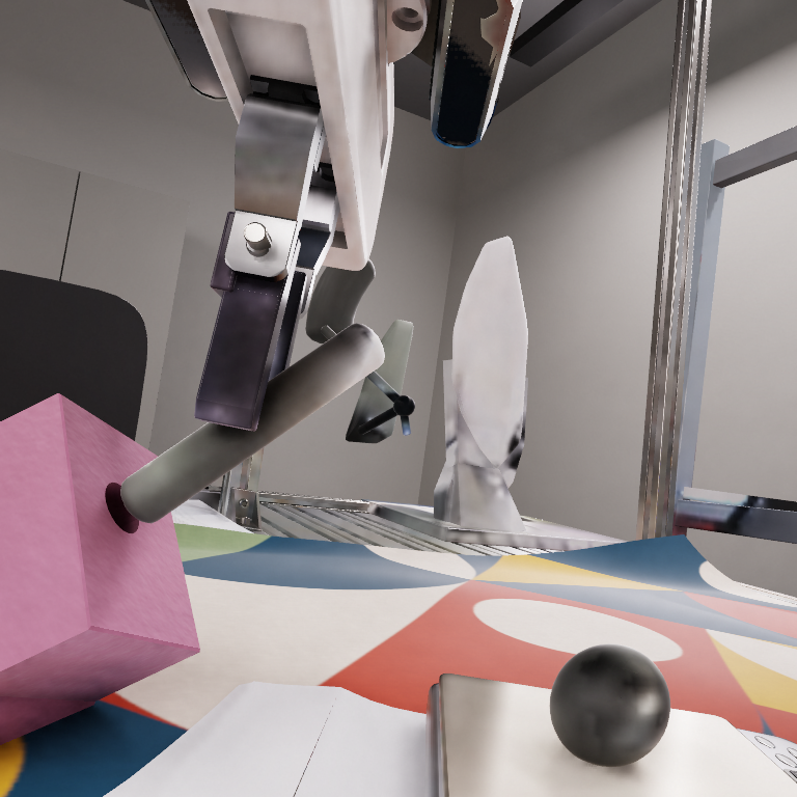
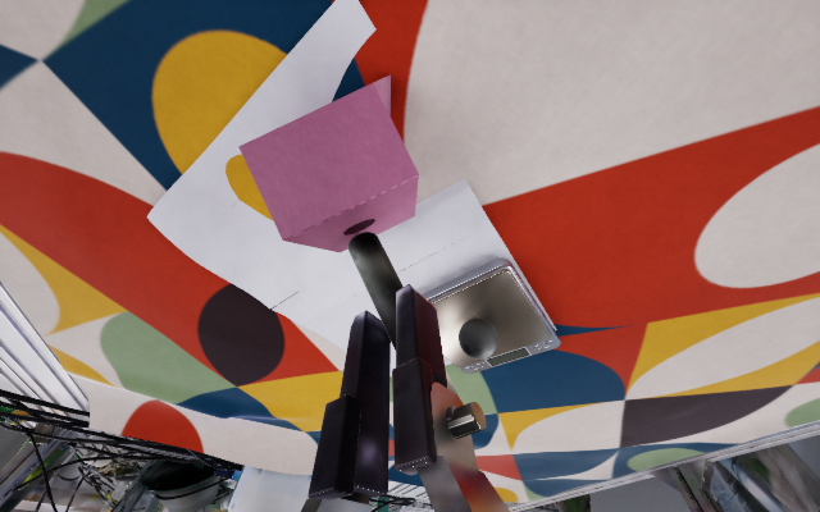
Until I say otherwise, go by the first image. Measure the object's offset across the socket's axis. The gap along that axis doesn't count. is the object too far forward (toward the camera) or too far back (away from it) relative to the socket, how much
too far forward, 3 mm

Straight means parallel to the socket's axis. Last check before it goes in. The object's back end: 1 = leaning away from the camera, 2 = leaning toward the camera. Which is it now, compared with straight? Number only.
1

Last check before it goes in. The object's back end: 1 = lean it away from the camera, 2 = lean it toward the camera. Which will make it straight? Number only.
2

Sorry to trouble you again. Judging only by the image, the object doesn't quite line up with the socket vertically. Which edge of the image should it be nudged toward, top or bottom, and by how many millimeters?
Top, 1 mm

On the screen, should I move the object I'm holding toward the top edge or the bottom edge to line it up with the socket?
top

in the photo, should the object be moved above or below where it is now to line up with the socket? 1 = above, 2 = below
1

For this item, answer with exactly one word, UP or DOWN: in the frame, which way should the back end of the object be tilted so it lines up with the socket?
DOWN
